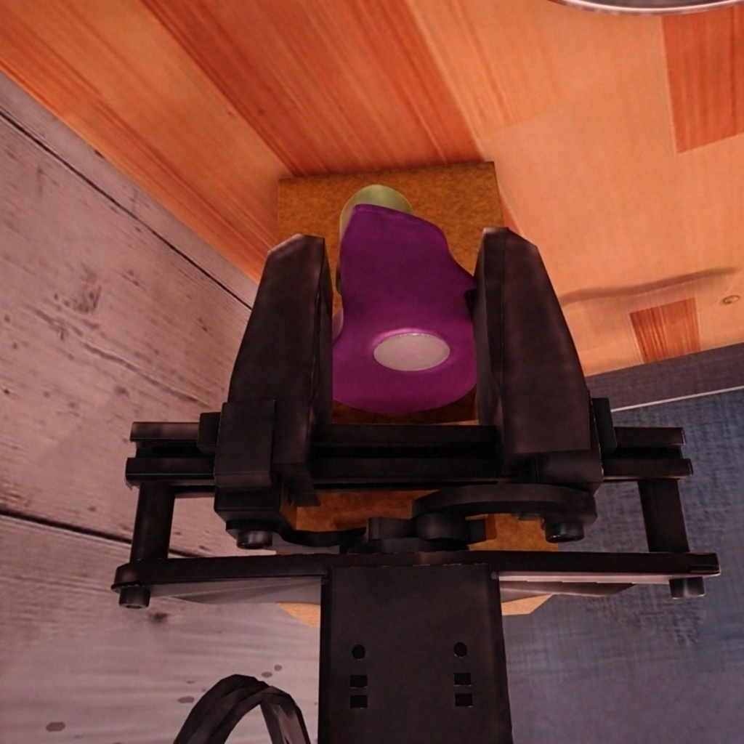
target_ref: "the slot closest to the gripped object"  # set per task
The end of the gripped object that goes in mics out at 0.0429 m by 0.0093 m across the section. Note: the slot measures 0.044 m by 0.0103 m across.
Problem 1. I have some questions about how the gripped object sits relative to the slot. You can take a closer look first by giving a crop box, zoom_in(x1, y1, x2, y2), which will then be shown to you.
zoom_in(180, 100, 550, 470)
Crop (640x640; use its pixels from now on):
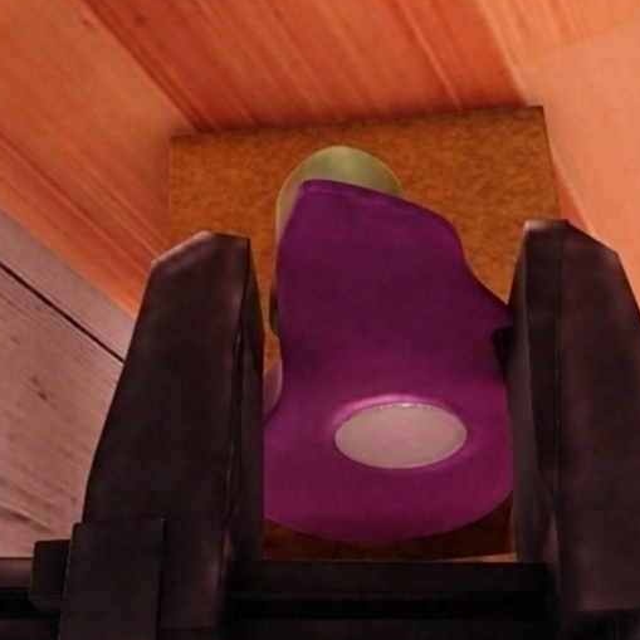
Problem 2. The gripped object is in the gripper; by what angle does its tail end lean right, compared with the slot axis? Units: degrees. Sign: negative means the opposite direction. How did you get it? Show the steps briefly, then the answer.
Leading end at (380, 518)
50 mm back along its center line: (364, 361)
If it were straight, that would be at (370, 366)
The difference has a component of 5.2 px left
At about 7.82 px/mm, that's 5.2 / 7.82 = 0.7 mm
Its tail end leans asin(0.7 / 50) = 1° that way, so its leading end points right
So: -1
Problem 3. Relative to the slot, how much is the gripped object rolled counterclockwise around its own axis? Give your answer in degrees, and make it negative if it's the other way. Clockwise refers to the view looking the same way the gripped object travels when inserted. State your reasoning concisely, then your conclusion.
Across its leading end, its midline runs from (333, 520) to (426, 516)
Matched to the slot, that would run from (333, 522) to (426, 515)
So it's rolled about 2° clockwise
So: -2
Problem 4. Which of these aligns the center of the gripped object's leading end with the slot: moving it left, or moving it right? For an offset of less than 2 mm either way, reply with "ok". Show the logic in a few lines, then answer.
Leading end at (380, 518), slot at (385, 534)
Gap along the axis ≈ 1.6 mm
Pushed straight in, it lands at (380, 522)
Its miss has a component of 4.4 px left
Scale that way ≈ 6.03 px/mm
Offset = 4.4 / 6.03 = 0.7 mm
So: ok
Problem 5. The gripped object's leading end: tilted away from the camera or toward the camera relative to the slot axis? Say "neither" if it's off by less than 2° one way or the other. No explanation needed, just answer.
neither
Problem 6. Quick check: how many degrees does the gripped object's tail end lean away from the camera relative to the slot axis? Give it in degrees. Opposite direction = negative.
1
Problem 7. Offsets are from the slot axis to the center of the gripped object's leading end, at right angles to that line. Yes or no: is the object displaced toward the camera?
No
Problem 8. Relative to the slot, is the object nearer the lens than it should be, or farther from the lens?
Farther
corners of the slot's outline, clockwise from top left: (252, 515), (514, 496), (522, 554), (254, 573)
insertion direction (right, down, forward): [0.06, 0.43, 0.90]
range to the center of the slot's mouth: 20.0 cm
